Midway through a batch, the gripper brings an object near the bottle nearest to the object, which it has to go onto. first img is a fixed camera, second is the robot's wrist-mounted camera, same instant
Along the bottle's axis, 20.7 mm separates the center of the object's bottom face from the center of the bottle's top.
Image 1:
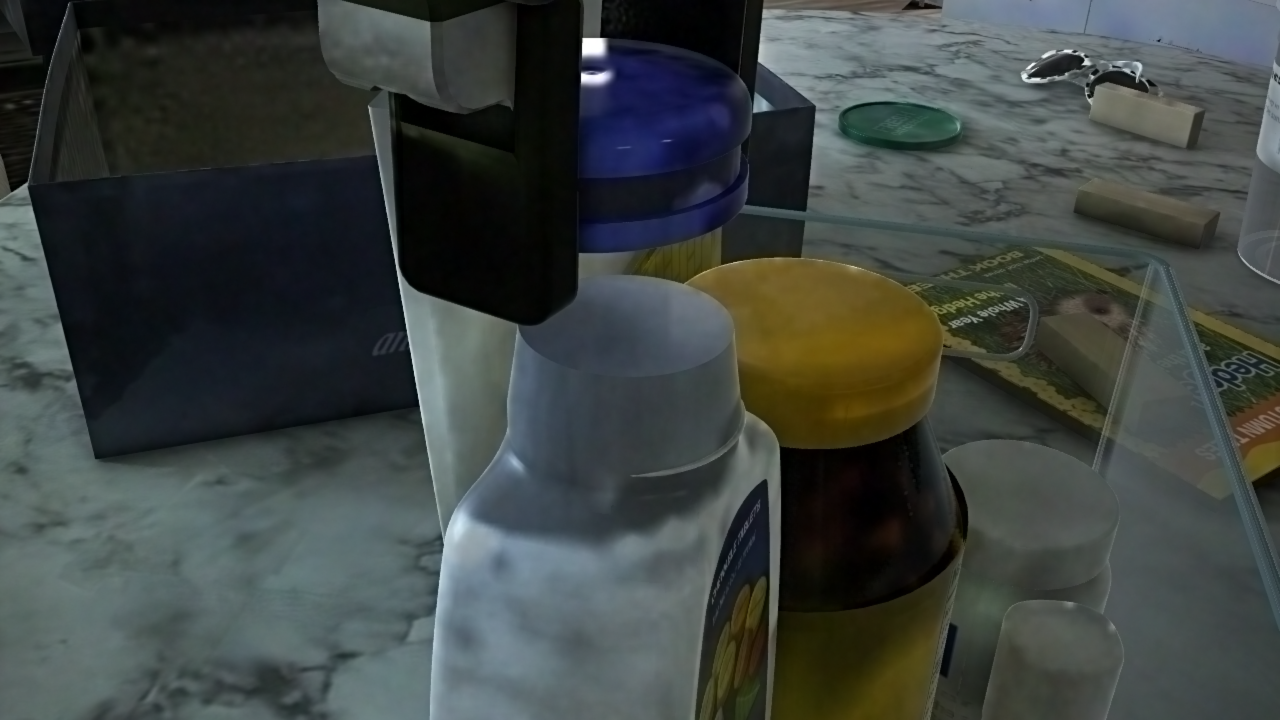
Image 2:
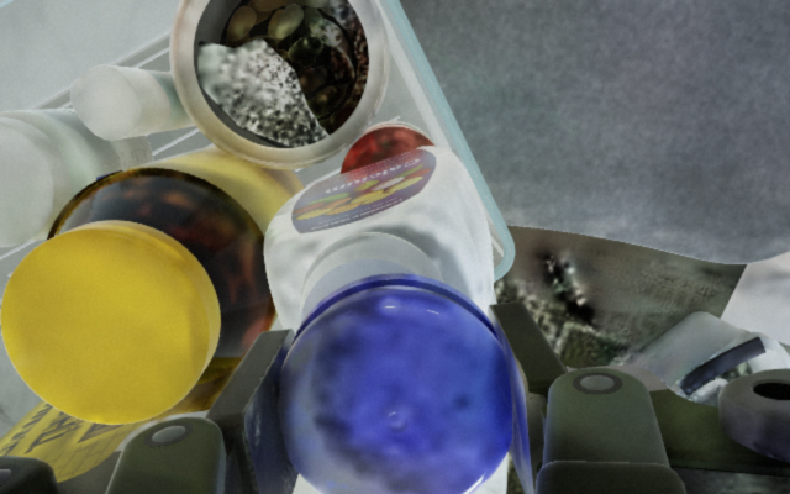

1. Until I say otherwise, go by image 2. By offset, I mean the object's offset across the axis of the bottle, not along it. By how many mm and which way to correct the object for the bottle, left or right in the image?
5.3 mm left
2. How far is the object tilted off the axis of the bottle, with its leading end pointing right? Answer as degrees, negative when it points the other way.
0
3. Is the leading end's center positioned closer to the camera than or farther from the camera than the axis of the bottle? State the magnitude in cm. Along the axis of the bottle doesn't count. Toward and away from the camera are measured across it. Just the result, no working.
farther, 0.17 cm
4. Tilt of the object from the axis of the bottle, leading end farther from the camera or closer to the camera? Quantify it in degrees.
closer, 1°
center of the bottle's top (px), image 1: (626, 320)
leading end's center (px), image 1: (592, 190)
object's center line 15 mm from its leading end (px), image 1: (591, 75)
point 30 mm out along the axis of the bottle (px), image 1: (630, 114)
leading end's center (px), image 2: (396, 377)
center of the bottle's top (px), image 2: (371, 327)
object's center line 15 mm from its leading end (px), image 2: (396, 420)
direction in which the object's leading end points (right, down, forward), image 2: [0.00, -0.25, 0.97]
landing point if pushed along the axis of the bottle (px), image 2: (395, 336)
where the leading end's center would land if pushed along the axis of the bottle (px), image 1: (592, 329)
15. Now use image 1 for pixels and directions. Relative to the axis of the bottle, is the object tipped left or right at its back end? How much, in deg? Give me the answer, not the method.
left, 1°
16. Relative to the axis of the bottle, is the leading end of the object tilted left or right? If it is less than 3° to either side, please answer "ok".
ok
